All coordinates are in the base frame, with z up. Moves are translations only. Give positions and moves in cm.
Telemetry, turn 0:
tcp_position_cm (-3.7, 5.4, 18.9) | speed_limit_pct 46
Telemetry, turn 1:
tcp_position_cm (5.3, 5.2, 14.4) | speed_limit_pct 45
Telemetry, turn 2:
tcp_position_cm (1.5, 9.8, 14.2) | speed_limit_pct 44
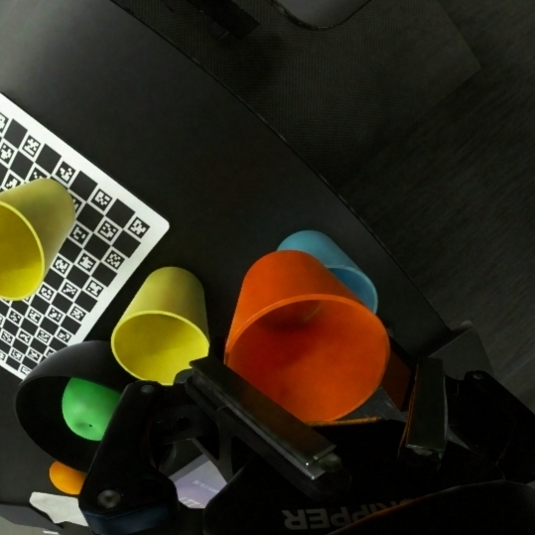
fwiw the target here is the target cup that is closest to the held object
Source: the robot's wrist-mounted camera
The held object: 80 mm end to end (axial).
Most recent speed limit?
44%

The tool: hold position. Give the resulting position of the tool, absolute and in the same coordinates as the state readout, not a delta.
(1.5, 9.8, 14.2)

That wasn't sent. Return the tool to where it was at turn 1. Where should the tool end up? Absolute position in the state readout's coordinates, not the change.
(5.3, 5.2, 14.4)
